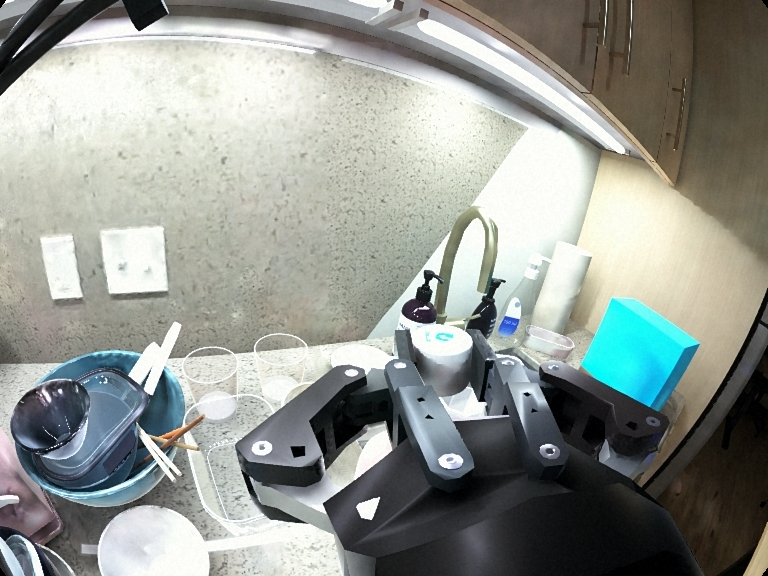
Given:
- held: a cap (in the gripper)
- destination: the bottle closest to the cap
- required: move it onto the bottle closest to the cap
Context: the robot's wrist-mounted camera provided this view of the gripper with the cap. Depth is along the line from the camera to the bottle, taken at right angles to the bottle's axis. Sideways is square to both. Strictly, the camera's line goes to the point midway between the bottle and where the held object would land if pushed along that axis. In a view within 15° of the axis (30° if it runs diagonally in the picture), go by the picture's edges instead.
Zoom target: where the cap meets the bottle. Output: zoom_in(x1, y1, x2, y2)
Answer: zoom_in(340, 250, 540, 450)
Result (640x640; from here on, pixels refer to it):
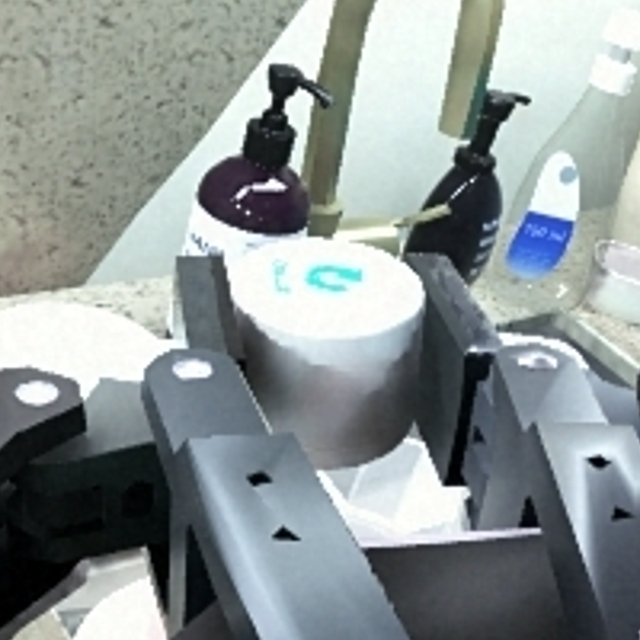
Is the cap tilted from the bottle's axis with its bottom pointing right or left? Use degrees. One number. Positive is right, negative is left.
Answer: 9
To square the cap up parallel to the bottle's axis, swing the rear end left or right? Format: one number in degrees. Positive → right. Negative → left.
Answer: 9
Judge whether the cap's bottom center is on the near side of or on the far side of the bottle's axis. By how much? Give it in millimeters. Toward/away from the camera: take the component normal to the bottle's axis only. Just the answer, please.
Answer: Near side, 8 mm
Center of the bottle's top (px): (390, 477)
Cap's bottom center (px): (312, 407)
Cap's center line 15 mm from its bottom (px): (322, 328)
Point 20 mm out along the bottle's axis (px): (427, 387)
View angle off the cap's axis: 54°
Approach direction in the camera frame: [-0.17, 0.90, 0.39]
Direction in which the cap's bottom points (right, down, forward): [-0.02, 0.93, 0.36]
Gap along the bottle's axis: 14 mm
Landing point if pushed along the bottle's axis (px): (290, 472)
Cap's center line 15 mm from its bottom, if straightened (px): (338, 332)
